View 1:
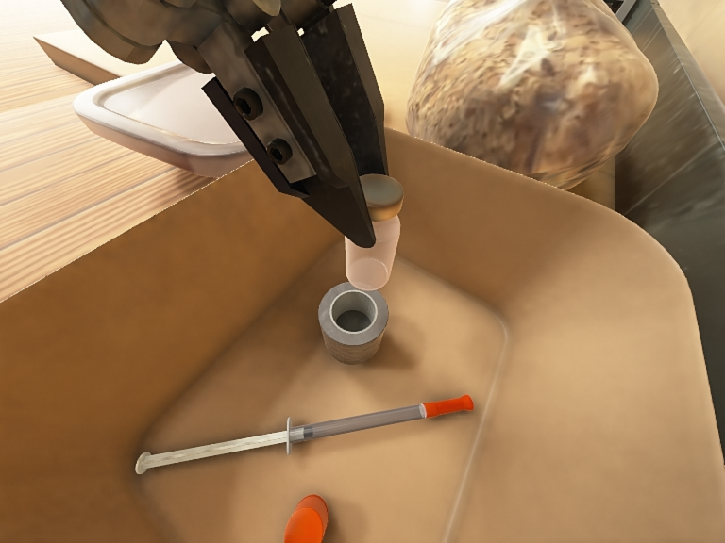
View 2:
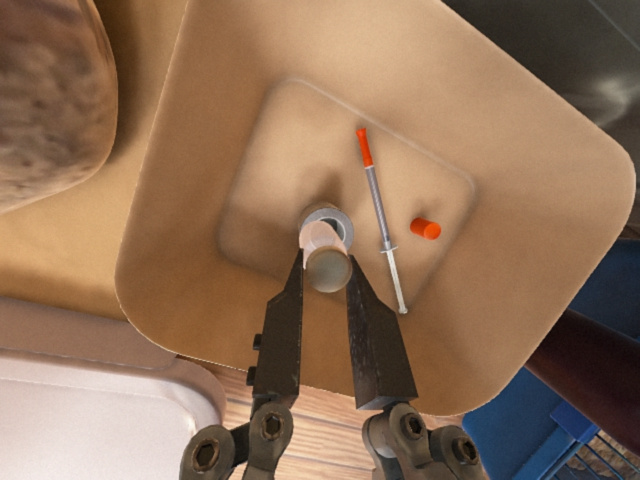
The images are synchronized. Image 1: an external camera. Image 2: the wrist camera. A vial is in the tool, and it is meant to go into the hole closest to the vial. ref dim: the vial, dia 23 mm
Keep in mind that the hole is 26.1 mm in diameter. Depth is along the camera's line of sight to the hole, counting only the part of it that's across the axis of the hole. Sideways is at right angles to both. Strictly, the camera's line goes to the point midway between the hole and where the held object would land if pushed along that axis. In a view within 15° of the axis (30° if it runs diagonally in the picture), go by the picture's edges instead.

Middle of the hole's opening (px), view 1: x=353, y=310
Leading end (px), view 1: x=367, y=273
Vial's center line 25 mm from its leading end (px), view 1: x=371, y=241
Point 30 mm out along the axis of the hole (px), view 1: x=354, y=284
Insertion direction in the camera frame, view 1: [-0.05, 0.57, 0.82]
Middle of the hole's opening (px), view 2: x=327, y=235
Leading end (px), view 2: x=317, y=237
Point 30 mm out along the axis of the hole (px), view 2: x=334, y=247
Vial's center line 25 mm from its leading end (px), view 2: x=322, y=250
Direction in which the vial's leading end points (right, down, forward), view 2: [-0.11, -0.29, 0.95]
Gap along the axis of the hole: 26.0 mm
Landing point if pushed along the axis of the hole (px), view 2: x=313, y=228
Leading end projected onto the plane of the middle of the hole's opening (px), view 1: x=365, y=296
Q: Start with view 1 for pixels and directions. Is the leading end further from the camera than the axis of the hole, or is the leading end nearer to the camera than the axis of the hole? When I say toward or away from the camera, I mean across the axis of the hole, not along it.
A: Further
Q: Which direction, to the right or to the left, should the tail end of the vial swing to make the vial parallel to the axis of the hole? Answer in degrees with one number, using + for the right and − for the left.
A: 1
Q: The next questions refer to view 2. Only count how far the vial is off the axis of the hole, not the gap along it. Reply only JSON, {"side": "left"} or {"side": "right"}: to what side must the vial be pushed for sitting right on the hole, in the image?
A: {"side": "right"}
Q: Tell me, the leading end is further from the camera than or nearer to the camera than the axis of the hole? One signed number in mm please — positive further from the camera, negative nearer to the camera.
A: -9.5
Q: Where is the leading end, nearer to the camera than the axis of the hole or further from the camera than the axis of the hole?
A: Nearer
